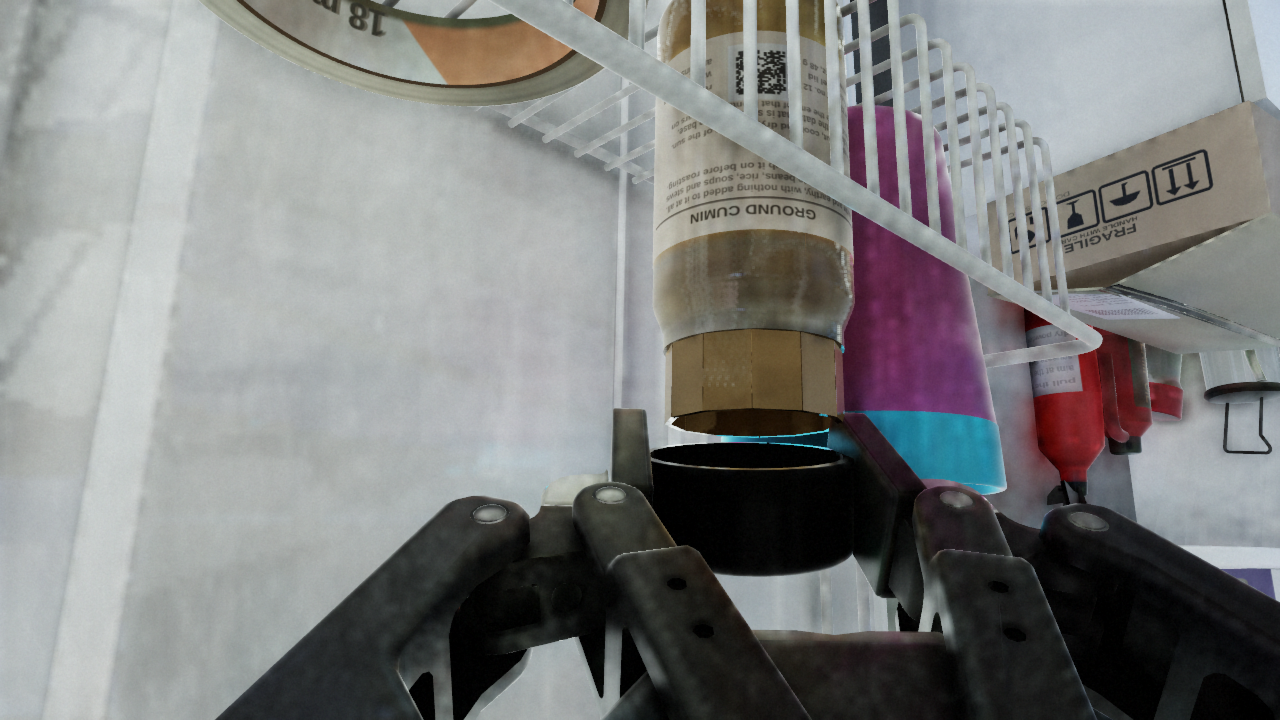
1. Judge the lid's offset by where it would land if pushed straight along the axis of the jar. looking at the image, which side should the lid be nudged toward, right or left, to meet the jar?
right
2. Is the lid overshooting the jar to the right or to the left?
left
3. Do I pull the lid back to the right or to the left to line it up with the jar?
right
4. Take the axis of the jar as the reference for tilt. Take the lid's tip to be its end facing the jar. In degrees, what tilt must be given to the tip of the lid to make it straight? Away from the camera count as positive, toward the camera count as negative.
+14°
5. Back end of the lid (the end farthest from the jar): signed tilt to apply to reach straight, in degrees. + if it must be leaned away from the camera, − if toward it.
-14°
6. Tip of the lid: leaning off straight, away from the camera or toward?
Toward
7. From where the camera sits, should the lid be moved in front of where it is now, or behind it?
behind
